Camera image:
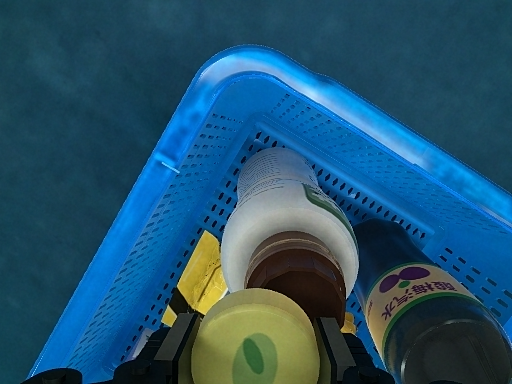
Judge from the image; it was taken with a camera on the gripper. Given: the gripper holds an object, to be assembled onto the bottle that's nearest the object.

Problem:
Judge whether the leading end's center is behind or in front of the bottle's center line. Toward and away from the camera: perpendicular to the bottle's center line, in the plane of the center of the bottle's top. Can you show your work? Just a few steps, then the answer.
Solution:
Leading end at (256, 342), bottle at (298, 311)
Gap along the axis ≈ 9.4 mm
Pushed straight on, it lands at (256, 328)
Its miss has a component of 14.3 px away from the viewer
Scale that way ≈ 2.56 px/mm
Offset = 14.3 / 2.56 = 5.6 mm
Answer: behind
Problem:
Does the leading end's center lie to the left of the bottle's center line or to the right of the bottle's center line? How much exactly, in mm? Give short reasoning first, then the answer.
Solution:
Leading end at (256, 342), bottle at (298, 311)
Gap along the axis ≈ 9.4 mm
Pushed straight on, it lands at (256, 328)
Its miss has a component of 43.3 px to the left
Scale that way ≈ 2.81 px/mm
Offset = 43.3 / 2.81 = 15.4 mm
Answer: left, 15.4 mm
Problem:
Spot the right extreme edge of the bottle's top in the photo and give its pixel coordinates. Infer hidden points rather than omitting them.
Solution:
(347, 307)
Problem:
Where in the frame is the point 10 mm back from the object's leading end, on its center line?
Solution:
(255, 358)
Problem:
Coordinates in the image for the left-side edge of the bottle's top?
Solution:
(250, 314)
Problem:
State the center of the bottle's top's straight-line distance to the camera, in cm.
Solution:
16.3 cm
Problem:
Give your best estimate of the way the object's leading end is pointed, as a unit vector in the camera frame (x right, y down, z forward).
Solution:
[0.03, -0.16, 0.99]
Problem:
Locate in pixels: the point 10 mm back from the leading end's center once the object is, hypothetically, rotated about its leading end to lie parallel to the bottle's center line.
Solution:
(256, 360)
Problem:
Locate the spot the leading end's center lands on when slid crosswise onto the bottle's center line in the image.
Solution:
(301, 324)
